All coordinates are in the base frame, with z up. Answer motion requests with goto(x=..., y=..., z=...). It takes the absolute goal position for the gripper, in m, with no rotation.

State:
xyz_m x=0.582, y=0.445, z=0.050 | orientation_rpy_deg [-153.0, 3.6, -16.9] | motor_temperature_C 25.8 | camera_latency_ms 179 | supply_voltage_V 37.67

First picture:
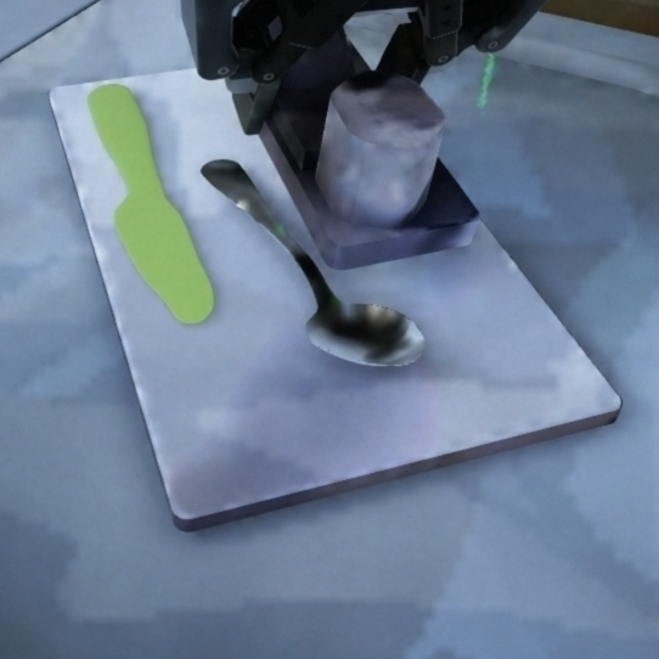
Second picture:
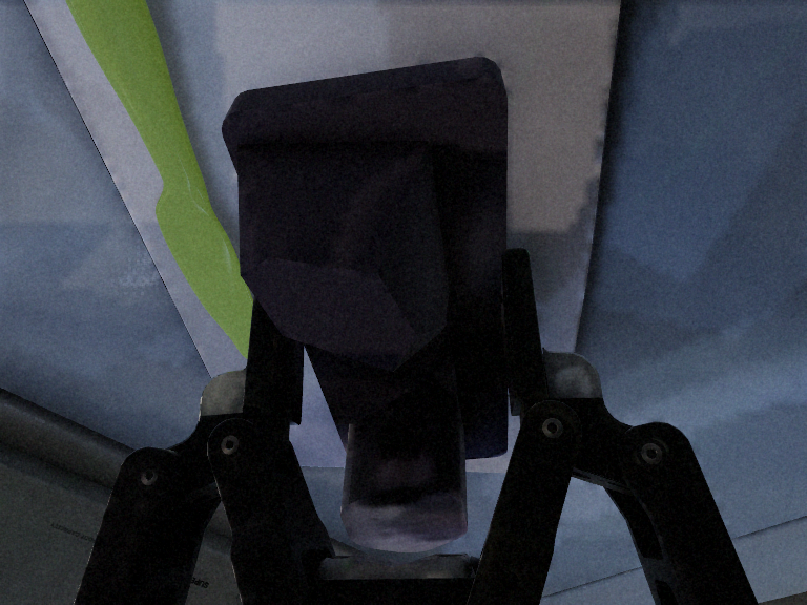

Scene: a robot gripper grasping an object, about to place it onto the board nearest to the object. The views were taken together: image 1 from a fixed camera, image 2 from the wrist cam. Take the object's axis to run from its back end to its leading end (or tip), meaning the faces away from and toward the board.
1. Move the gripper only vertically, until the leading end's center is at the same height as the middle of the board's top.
goto(x=0.582, y=0.445, z=0.017)
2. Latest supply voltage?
37.67 V
